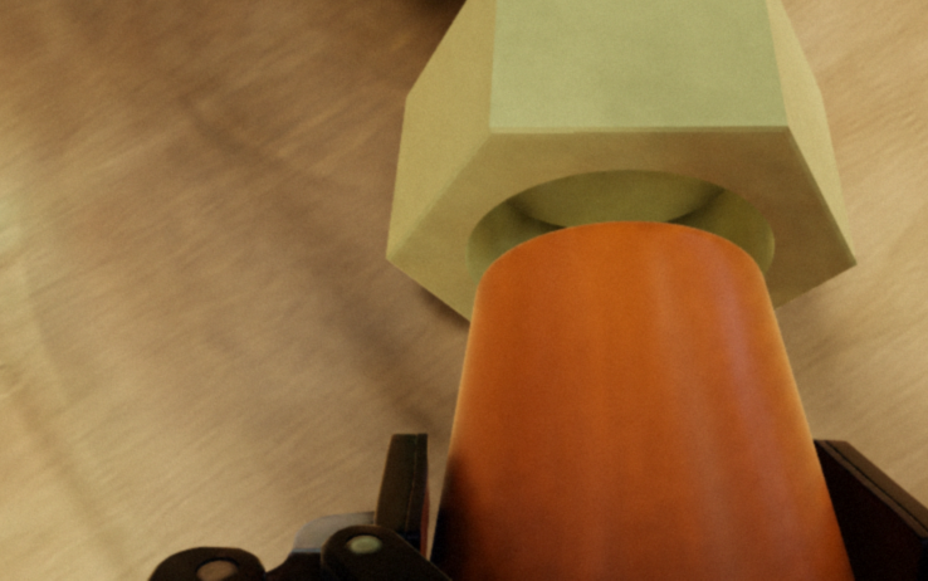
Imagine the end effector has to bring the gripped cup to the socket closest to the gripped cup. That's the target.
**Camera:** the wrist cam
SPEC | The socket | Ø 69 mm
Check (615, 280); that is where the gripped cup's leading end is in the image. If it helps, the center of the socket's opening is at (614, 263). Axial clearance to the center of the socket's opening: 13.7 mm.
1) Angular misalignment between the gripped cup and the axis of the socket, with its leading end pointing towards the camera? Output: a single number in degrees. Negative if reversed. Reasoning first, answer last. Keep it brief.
Leading end at (615, 280)
50 mm back along its center line: (628, 532)
If it were straight, that would be at (624, 526)
The difference has a component of 6.8 px farther from the camera
At about 1.43 px/mm, that's 6.8 / 1.43 = 4.8 mm
Its rear end leans asin(4.8 / 50) = 6° that way, so its leading end points closer to the camera
Answer: +6

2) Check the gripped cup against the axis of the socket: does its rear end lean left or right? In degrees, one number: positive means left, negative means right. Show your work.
Leading end at (615, 280)
50 mm back along its center line: (628, 532)
If it were straight, that would be at (624, 526)
The difference has a component of 4.4 px right
At about 5.76 px/mm, that's 4.4 / 5.76 = 0.8 mm
Its rear end leans asin(0.8 / 50) = 1° that way, so its leading end points left
Answer: -1

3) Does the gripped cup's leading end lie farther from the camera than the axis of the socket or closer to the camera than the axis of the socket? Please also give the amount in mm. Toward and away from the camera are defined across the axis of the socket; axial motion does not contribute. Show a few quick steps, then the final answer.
Leading end at (615, 280), socket at (614, 263)
Gap along the axis ≈ 13.7 mm
Pushed straight in, it lands at (612, 225)
Its miss has a component of 38.5 px closer to the camera
Scale that way ≈ 2.45 px/mm
Offset = 38.5 / 2.45 = 15.7 mm
Answer: 15.7 mm closer

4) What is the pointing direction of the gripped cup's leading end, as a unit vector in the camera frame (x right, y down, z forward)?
[0.03, -0.90, 0.43]

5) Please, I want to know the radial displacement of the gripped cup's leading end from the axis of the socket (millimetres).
15.7

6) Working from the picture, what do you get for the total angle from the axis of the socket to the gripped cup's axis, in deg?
6
